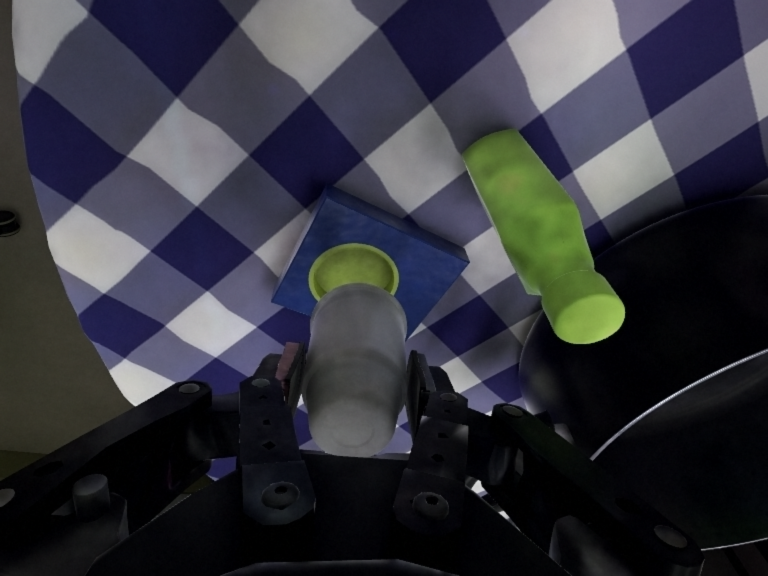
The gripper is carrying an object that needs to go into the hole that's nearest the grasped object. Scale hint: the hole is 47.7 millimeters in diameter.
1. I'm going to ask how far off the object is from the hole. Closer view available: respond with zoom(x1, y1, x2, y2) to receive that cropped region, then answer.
zoom(160, 60, 600, 500)
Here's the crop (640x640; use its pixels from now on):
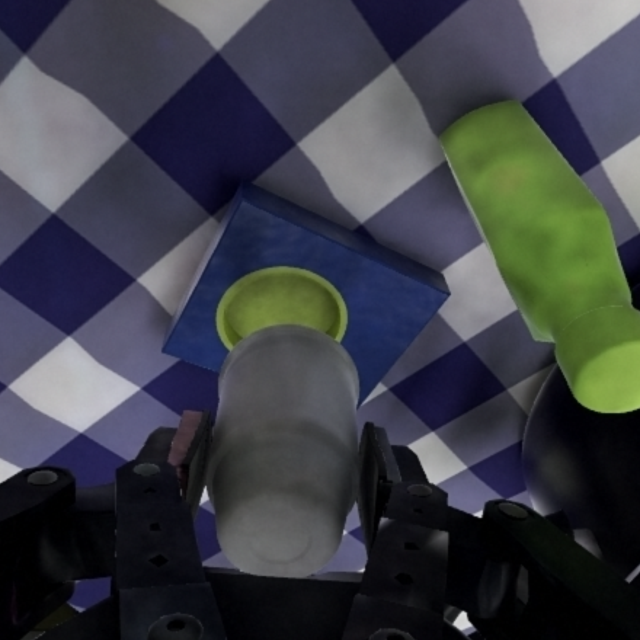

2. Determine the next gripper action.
Tilt the object's tail end 3.0 deg right and 14.7 deg away from the camera, pivoting on its leading end. Move the object 1.7 mm left and 13.4 mm away from the camera. Then push it straight in.
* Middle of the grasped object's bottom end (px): (289, 387)
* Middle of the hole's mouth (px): (282, 322)
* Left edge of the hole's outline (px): (223, 324)
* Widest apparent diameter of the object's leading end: 140 px
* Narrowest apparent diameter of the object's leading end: 122 px
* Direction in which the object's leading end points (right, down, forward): [-0.02, -0.40, 0.91]
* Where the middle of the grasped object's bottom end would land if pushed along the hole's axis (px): (285, 294)
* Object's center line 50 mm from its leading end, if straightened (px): (294, 518)
